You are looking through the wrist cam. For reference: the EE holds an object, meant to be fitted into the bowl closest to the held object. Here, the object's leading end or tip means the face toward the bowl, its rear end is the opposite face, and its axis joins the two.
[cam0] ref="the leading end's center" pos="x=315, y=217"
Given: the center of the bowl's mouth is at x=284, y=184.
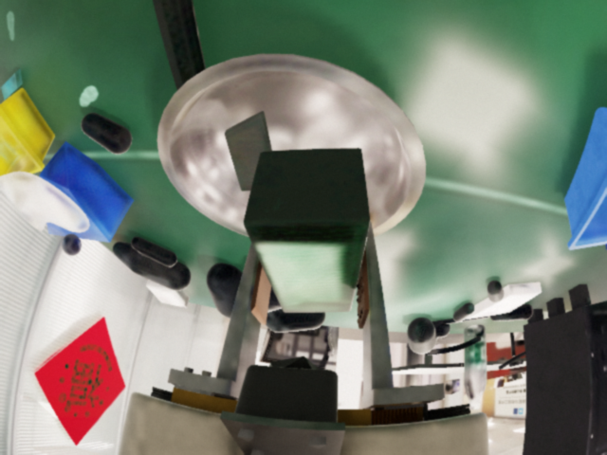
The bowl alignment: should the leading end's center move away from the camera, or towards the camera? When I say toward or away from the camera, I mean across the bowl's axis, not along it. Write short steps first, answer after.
Leading end at x=315, y=217, bowl at x=284, y=184
Gap along the axis ≈ 34.3 mm
Pushed straight in, it lands at x=321, y=173
Its miss has a component of 17.0 px towards the camera
Scale that way ≈ 0.97 px/mm
Offset = 17.0 / 0.97 = 17.5 mm
=> Away

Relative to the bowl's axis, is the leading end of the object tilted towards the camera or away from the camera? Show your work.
Leading end at x=315, y=217
30 mm back along its center line: x=313, y=263
If it were straight, that would be at x=309, y=264
The difference has a component of 1.7 px towards the camera
At about 0.8 px/mm, that's 1.7 / 0.8 = 2.1 mm
Its rear end leans asin(2.1 / 30) = 4° that way, so its leading end points away from the camera
=> Away

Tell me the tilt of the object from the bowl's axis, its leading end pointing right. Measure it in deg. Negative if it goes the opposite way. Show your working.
Leading end at x=315, y=217
30 mm back along its center line: x=313, y=263
If it were straight, that would be at x=309, y=264
The difference has a component of 3.8 px right
At about 1.91 px/mm, that's 3.8 / 1.91 = 2.0 mm
Its rear end leans asin(2.0 / 30) = 4° that way, so its leading end points left
=> -4
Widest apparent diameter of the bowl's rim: 244 px
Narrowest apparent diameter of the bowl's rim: 168 px
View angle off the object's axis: 53°
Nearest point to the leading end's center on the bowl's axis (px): x=275, y=225
